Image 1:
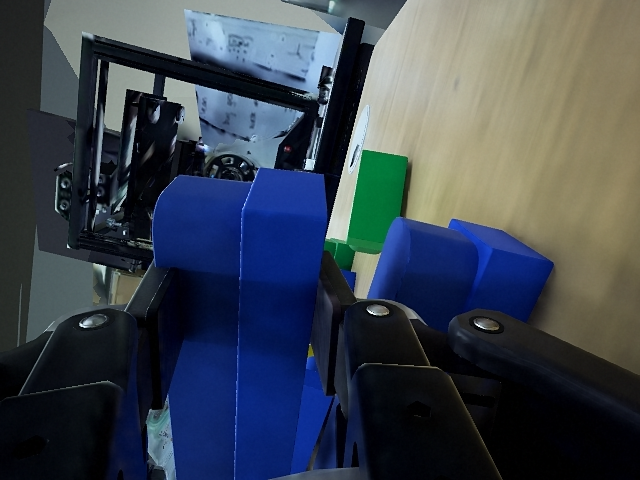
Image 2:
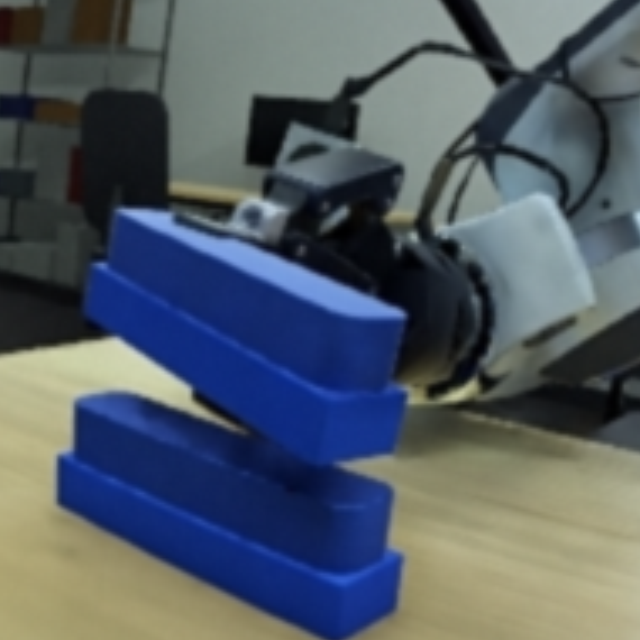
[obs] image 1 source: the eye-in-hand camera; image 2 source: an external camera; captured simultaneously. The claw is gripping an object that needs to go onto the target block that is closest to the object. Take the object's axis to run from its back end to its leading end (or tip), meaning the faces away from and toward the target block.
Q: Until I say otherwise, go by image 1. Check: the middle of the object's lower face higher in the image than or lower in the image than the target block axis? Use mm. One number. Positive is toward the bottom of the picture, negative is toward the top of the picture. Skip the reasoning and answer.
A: -1.8
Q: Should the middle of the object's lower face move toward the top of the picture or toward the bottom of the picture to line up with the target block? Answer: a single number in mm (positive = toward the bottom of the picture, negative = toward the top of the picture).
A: 1.8
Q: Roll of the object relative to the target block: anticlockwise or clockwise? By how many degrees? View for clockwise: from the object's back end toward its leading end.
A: Clockwise, 9°
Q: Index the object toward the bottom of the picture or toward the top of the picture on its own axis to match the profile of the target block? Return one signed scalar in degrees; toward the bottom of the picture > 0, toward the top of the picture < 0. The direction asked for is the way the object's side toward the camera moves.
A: -9
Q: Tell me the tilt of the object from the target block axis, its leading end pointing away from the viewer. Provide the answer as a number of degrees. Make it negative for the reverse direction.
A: -4
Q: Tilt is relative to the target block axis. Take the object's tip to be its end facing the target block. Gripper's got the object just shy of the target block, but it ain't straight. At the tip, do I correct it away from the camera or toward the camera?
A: Away
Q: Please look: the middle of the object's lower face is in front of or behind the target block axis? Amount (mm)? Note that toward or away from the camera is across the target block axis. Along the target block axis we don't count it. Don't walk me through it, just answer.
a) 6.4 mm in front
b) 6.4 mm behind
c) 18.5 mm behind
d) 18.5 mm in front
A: a
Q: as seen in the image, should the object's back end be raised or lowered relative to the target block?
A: it should be raised.
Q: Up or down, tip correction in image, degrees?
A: Down 6°
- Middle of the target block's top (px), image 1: [350, 383]
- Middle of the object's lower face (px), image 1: [301, 368]
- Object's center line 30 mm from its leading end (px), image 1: [210, 362]
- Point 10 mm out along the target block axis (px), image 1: [323, 378]
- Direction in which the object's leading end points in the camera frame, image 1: [0.99, 0.10, 0.08]
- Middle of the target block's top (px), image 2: [217, 440]
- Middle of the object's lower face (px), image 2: [218, 376]
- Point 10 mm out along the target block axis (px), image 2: [219, 410]
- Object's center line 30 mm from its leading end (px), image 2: [236, 284]
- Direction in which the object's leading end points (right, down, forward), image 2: [-0.24, 0.94, 0.23]
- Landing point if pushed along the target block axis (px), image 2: [213, 434]
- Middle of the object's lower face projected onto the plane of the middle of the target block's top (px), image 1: [355, 379]
